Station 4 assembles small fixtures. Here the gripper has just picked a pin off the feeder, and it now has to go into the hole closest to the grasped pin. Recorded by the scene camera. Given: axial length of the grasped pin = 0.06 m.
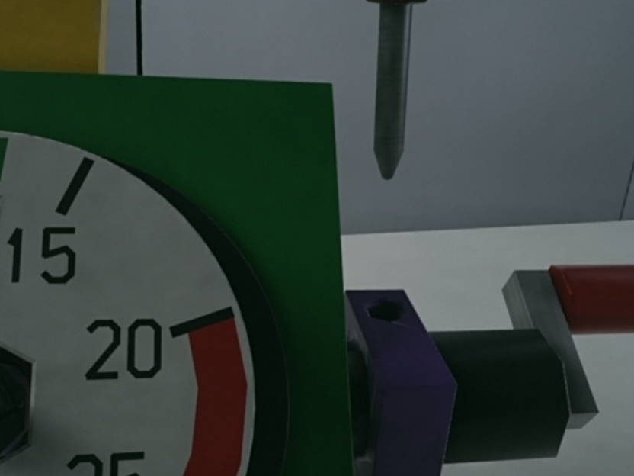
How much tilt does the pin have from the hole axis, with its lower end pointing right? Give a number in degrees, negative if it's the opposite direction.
3.6

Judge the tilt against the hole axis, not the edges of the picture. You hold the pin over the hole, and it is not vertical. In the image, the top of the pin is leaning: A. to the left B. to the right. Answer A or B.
A
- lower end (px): (387, 178)
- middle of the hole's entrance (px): (384, 309)
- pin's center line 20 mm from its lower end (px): (392, 78)
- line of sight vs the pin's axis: 71.6°
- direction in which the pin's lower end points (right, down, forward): [-0.01, 0.92, 0.39]
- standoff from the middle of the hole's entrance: 29.5 mm
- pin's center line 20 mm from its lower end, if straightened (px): (398, 79)
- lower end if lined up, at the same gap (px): (401, 180)
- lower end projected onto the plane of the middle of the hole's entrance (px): (371, 307)
